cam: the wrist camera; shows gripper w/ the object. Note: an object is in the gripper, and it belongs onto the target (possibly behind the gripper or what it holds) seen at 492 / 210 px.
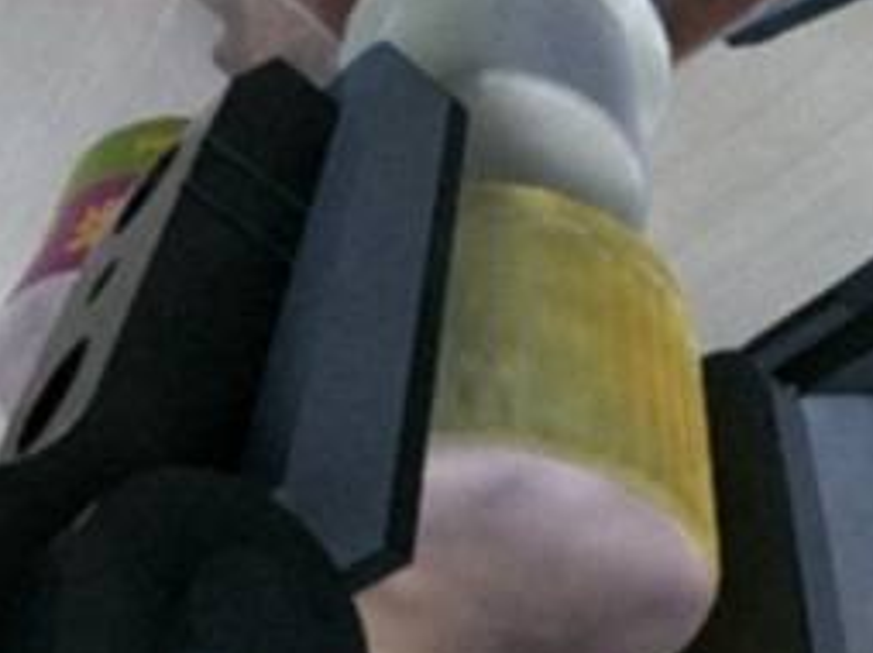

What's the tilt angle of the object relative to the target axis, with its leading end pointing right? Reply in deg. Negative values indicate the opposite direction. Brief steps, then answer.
Leading end at (481, 353)
20 mm back along its center line: (466, 577)
If it were straight, that would be at (461, 578)
The difference has a component of 4.9 px right
At about 15.86 px/mm, that's 4.9 / 15.86 = 0.3 mm
Its back end leans asin(0.3 / 20) = 1° that way, so its leading end points left
Final answer: -1
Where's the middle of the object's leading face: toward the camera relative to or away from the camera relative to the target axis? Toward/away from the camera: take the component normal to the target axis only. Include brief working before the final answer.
Leading end at (481, 353), target at (492, 210)
Gap along the axis ≈ 12.4 mm
Pushed straight on, it lands at (490, 247)
Its miss has a component of 37.5 px away from the camera
Scale that way ≈ 9.46 px/mm
Offset = 37.5 / 9.46 = 4.0 mm
Final answer: away
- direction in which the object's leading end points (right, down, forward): [0.04, -0.72, 0.70]
